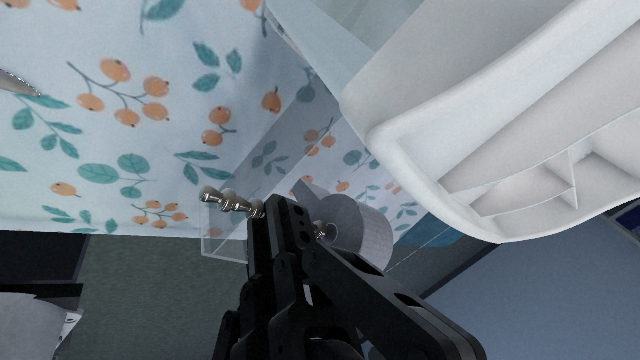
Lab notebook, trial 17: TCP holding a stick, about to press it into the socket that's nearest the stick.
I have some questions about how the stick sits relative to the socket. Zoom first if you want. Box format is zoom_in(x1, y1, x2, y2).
zoom_in(270, 190, 370, 290)
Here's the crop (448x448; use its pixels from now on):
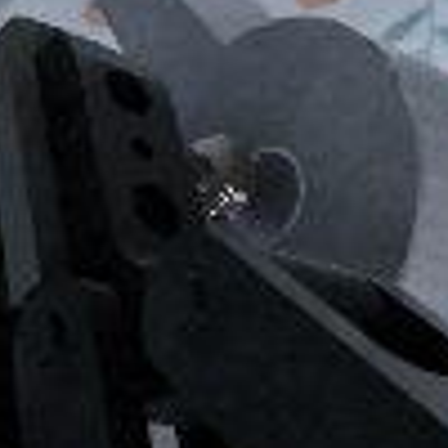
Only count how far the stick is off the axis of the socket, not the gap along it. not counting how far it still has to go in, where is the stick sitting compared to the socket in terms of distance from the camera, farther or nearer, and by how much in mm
farther, 4 mm
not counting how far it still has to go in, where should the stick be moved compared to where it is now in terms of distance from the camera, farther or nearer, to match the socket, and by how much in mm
nearer, 4 mm
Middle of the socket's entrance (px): (265, 194)
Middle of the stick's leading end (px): (230, 183)
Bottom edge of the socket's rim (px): (253, 238)
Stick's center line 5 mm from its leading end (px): (205, 175)
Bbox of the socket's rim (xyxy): [233, 150, 299, 239]
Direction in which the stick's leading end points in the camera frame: [0.73, 0.35, 0.59]
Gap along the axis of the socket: 3 mm
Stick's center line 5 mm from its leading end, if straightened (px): (206, 176)
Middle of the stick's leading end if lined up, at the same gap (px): (250, 190)
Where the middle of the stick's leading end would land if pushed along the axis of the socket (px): (245, 187)
